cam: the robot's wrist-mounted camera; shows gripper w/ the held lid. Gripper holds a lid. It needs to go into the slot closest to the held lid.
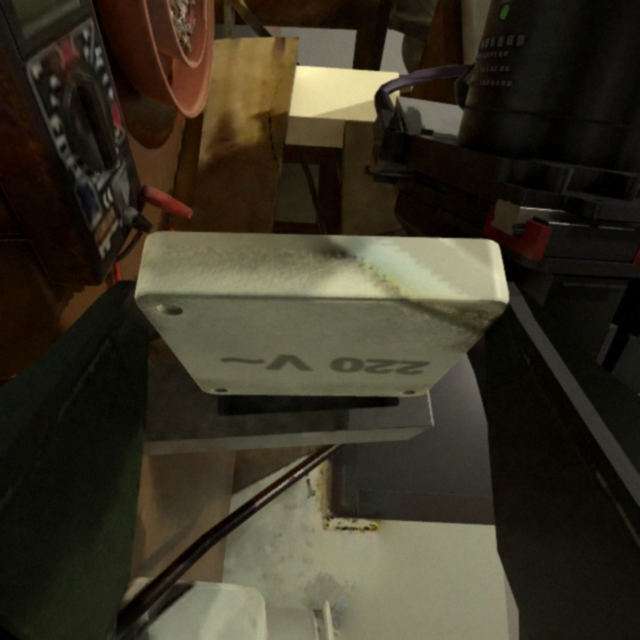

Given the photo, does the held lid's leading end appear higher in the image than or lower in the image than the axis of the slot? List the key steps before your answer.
Leading end at (314, 376), slot at (308, 391)
Gap along the axis ≈ 41.9 mm
Pushed straight in, it lands at (312, 398)
Its miss has a component of 7.1 px down in the image
Scale that way ≈ 2.16 px/mm
Offset = 7.1 / 2.16 = 3.3 mm
Answer: Lower
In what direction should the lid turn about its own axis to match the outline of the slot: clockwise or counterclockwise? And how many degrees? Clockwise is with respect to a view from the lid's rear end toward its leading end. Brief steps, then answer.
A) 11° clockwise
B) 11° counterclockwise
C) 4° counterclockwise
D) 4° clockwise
Across its leading end, its midline runs from (210, 374) to (417, 377)
Matched to the slot, that would run from (210, 381) to (416, 371)
So it's rolled about 4° clockwise
Answer: C
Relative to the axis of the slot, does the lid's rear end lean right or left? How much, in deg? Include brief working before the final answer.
Leading end at (314, 376)
50 mm back along its center line: (320, 321)
If it were straight, that would be at (319, 330)
The difference has a component of 0.9 px right
At about 3.73 px/mm, that's 0.9 / 3.73 = 0.2 mm
Its rear end leans asin(0.2 / 50) = 0° that way
Answer: 0°
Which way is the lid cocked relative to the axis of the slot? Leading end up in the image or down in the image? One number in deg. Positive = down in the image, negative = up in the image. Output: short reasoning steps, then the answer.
Leading end at (314, 376)
50 mm back along its center line: (320, 321)
If it were straight, that would be at (319, 330)
The difference has a component of 8.7 px up in the image
At about 3.49 px/mm, that's 8.7 / 3.49 = 2.5 mm
Its rear end leans asin(2.5 / 50) = 3° that way, so its leading end points down in the image
Answer: 3
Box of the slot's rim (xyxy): [217, 368, 399, 416]
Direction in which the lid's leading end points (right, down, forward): [-0.04, 0.41, 0.91]
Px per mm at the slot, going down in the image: 2.1
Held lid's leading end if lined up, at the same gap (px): (309, 367)
